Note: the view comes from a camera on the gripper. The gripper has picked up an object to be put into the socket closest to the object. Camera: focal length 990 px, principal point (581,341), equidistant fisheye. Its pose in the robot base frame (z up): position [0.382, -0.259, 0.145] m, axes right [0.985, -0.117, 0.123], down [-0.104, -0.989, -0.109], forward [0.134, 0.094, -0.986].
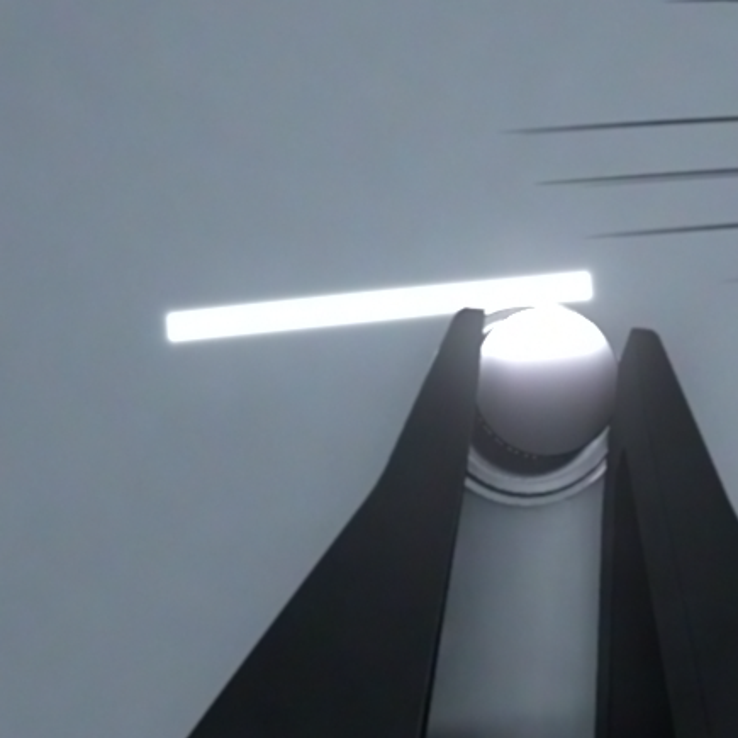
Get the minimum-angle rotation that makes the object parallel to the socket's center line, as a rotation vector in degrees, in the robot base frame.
[1, 0, 0]
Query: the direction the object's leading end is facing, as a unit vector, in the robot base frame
[0.00, -0.01, -1.00]
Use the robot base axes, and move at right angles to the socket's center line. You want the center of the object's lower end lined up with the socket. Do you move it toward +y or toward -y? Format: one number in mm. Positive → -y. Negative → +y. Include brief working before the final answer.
Move to the right ≈ -1.8 mm, along [0.99, -0.12, 0.00]
Move toward the bottom of the picture ≈ 2.0 mm, along [-0.12, -0.99, 0.00]
y: -1.8 × -0.12 + 2.0 × -0.99 = -1.8 mm
Answer: 1.8
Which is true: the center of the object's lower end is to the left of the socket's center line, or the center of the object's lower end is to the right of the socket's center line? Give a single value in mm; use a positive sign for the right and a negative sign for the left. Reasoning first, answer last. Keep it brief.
Leading end at (544,383), socket at (529,399)
Gap along the axis ≈ 3.0 mm
Pushed straight in, it lands at (543,385)
Its miss has a component of 13.2 px to the right
Scale that way ≈ 7.27 px/mm
Offset = 13.2 / 7.27 = 1.8 mm
Answer: 1.8
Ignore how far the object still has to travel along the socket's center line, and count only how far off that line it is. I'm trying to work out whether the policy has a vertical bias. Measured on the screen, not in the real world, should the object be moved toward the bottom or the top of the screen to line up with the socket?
Bottom
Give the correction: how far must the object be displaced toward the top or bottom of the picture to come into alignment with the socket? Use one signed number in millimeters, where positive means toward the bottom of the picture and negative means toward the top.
+2.0 mm
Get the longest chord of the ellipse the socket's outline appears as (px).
163
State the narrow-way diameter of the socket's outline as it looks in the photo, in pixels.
160
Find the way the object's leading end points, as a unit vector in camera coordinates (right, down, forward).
[-0.13, 0.12, 0.98]
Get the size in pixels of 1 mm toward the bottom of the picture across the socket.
7.3
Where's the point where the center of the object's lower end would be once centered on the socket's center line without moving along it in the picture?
(531,398)
